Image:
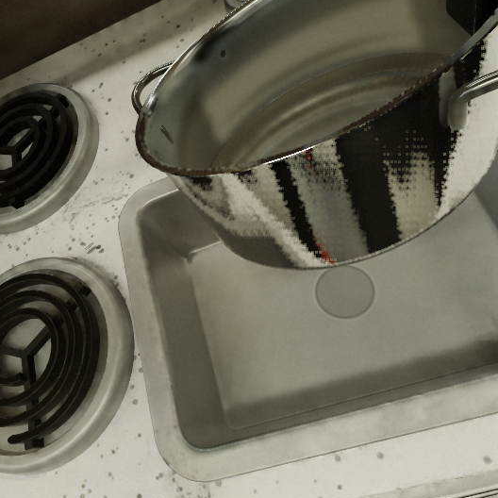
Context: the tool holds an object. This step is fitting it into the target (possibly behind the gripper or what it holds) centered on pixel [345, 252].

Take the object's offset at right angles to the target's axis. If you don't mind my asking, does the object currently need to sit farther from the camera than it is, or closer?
closer

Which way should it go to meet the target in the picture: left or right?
Right

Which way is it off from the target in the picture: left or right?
Left

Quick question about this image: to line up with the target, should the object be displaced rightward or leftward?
It should be displaced rightward.

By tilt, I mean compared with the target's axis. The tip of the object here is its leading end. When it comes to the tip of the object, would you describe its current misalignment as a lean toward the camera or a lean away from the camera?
Toward

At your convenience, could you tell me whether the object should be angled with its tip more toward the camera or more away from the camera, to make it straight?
Away

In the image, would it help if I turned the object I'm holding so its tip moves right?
No

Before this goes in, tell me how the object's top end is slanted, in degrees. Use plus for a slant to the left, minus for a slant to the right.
+16°
